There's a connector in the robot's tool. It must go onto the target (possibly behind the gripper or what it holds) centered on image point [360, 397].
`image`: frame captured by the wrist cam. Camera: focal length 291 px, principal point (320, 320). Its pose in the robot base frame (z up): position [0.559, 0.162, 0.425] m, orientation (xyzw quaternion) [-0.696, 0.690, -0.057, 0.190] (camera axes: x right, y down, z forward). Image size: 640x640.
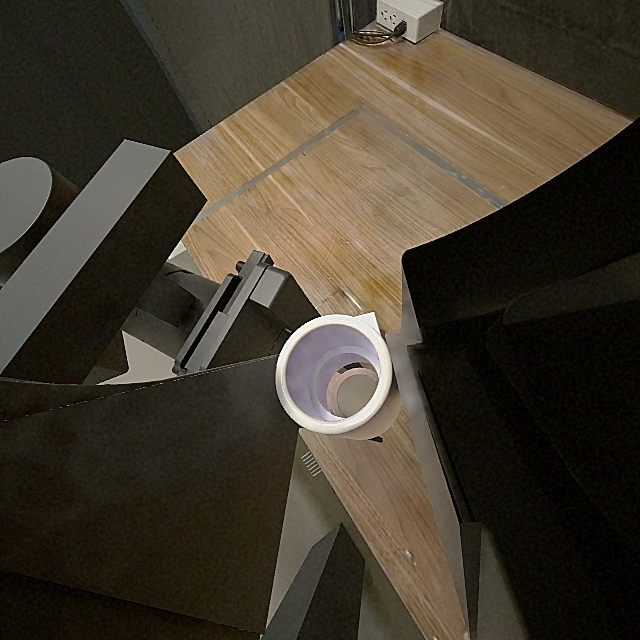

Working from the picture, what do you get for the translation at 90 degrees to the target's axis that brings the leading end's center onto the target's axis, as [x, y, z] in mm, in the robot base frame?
[0.1, 0.3, 0.0]

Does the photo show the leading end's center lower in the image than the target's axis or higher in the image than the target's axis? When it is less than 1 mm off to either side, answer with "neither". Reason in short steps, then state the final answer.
Leading end at (359, 395), target at (360, 397)
Gap along the axis ≈ 11.4 mm
Pushed straight on, it lands at (360, 398)
Its miss has a component of 0.4 px down in the image
Scale that way ≈ 2.33 px/mm
Offset = 0.4 / 2.33 = 0.2 mm
=> neither

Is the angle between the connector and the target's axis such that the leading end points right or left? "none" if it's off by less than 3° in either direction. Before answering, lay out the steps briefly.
Leading end at (359, 395)
30 mm back along its center line: (341, 379)
If it were straight, that would be at (353, 385)
The difference has a component of 11.5 px left
At about 3.18 px/mm, that's 11.5 / 3.18 = 3.6 mm
Its top leans asin(3.6 / 30) = 7° that way, so its leading end points right
=> right

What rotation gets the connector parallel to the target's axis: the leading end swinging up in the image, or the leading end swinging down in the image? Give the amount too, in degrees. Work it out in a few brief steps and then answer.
Leading end at (359, 395)
30 mm back along its center line: (341, 379)
If it were straight, that would be at (353, 385)
The difference has a component of 6.0 px up in the image
At about 3.23 px/mm, that's 6.0 / 3.23 = 1.9 mm
Its top leans asin(1.9 / 30) = 4° that way, so its leading end points down in the image
=> 4° up

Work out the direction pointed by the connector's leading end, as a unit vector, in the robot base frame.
[-0.06, -0.12, -0.99]

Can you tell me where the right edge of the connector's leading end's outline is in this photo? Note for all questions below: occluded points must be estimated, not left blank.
(401, 393)
